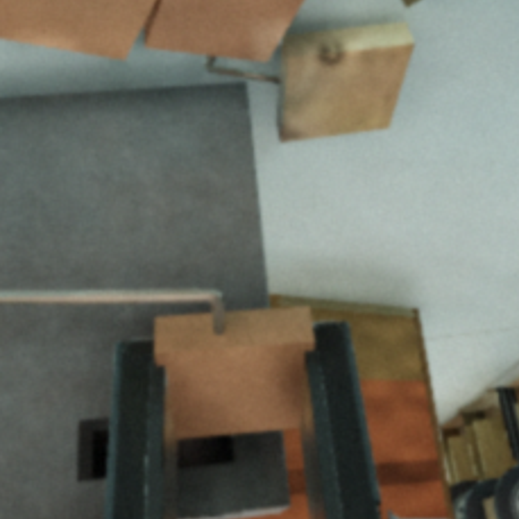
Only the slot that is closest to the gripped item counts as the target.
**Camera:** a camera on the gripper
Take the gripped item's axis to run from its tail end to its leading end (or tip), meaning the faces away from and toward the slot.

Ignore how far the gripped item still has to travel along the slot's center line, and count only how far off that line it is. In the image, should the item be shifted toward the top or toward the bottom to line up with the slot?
Toward the bottom
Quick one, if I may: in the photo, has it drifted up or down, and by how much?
Up, 3 mm
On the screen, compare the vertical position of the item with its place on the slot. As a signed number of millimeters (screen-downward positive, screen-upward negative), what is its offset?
-3 mm
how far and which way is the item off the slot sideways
13 mm right
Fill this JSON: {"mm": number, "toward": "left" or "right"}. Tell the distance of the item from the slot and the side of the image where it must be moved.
{"mm": 13, "toward": "left"}
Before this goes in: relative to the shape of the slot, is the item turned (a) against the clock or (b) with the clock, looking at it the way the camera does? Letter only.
b
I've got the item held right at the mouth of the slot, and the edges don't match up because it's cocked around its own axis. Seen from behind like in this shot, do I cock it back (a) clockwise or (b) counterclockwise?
b
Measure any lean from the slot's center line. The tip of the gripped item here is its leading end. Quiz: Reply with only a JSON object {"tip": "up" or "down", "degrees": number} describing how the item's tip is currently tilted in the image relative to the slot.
{"tip": "down", "degrees": 18.5}
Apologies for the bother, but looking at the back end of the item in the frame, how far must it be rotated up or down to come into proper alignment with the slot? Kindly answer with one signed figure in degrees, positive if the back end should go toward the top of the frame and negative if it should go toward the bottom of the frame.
-18.5°
